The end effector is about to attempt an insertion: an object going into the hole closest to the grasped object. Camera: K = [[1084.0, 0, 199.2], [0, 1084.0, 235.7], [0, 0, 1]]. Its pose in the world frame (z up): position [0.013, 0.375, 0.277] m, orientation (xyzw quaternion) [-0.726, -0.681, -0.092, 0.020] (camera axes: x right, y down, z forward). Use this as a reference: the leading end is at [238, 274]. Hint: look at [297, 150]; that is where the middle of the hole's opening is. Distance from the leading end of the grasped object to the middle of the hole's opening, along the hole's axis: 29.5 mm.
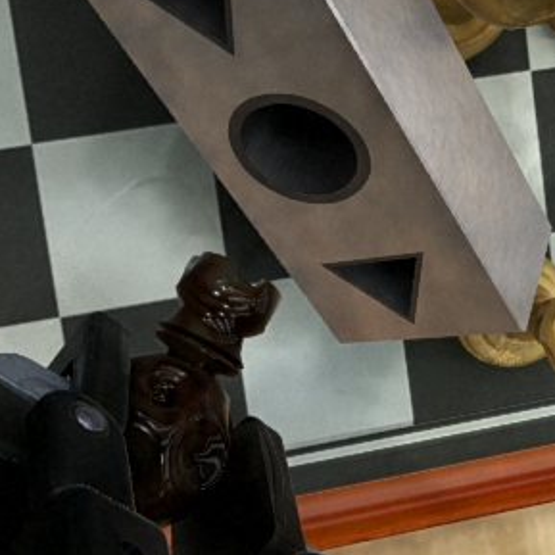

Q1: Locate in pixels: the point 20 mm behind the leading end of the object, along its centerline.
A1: [183, 382]
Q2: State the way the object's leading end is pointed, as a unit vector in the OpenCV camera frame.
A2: [0.45, -0.85, 0.28]
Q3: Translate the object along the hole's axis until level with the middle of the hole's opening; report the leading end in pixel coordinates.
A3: [296, 152]
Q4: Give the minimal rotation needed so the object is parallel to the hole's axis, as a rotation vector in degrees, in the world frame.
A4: [-10, -16, -3]
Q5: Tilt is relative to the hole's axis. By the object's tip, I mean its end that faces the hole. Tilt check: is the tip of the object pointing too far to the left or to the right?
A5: right
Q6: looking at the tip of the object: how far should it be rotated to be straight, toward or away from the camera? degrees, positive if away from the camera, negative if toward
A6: +19°
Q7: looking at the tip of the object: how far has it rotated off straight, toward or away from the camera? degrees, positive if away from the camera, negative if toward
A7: -19°
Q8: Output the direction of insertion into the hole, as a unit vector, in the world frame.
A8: [-0.64, 0.51, -0.58]
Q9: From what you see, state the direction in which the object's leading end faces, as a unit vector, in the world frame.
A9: [-0.79, 0.55, -0.28]
